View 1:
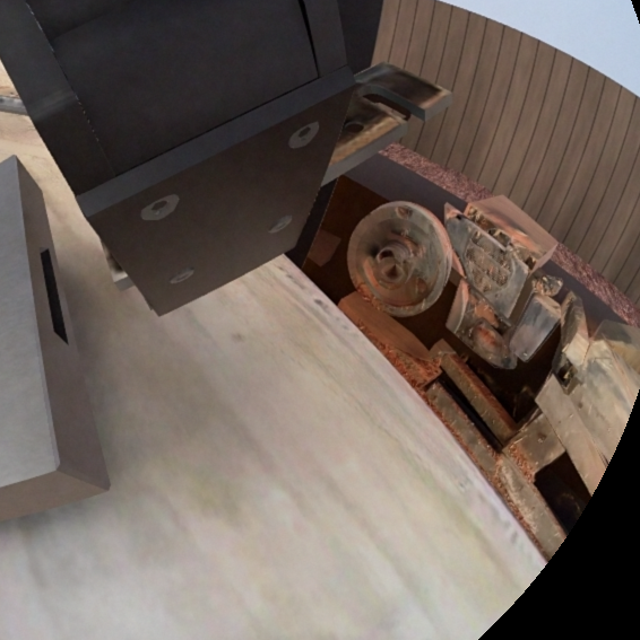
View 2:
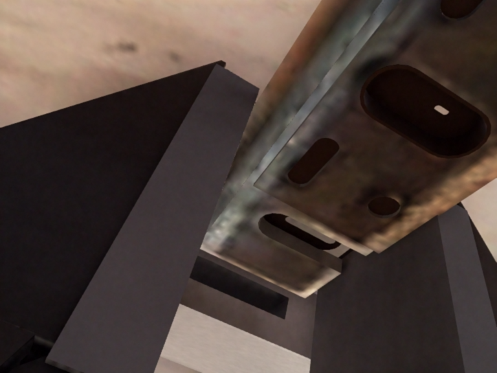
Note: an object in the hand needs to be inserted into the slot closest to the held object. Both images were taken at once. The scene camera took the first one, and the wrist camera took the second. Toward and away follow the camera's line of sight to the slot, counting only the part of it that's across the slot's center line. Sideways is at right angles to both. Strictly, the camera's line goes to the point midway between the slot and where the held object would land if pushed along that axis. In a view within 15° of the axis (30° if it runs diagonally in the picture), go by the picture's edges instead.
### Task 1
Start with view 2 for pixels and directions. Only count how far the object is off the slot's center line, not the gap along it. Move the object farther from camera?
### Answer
Yes
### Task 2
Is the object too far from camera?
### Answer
No
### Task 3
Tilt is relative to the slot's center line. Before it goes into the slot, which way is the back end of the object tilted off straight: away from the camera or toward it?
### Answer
The back end is tilted 3° away from the camera.
